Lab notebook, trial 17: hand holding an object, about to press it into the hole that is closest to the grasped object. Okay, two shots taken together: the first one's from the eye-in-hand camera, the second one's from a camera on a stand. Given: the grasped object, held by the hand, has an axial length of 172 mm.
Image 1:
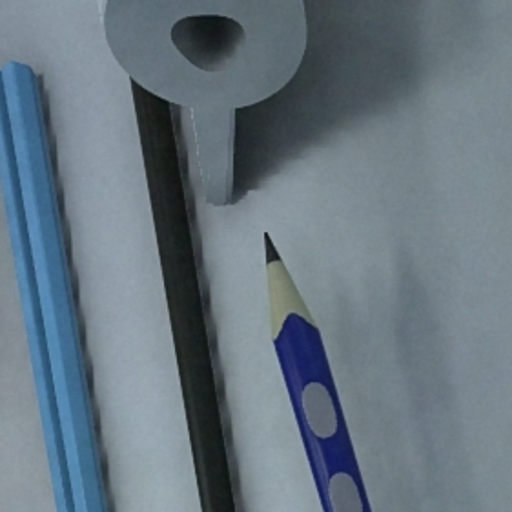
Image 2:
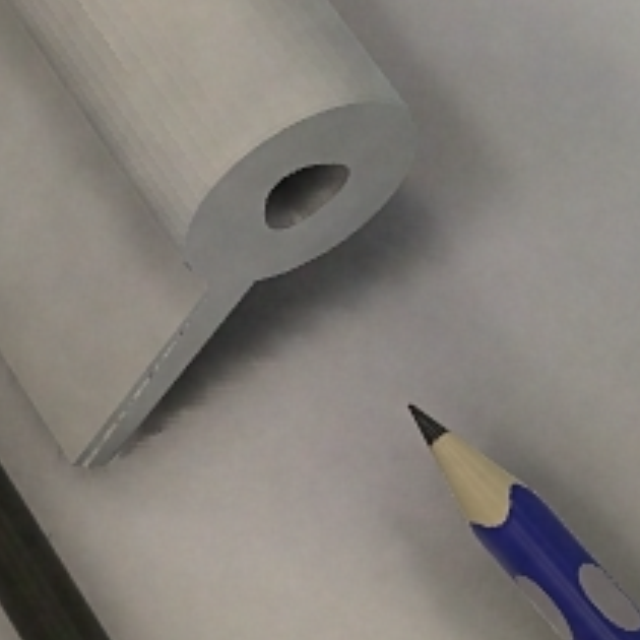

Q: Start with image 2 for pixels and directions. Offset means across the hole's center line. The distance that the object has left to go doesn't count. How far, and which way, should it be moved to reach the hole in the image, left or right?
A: 3.4 mm right
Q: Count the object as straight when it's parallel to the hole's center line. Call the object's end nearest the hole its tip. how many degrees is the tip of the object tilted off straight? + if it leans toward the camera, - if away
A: +5.8°
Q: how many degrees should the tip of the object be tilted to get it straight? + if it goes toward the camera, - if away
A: -5.8°
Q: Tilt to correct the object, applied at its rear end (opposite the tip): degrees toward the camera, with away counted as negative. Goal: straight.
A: 5.8°
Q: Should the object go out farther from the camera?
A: No
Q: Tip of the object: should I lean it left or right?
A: Right.
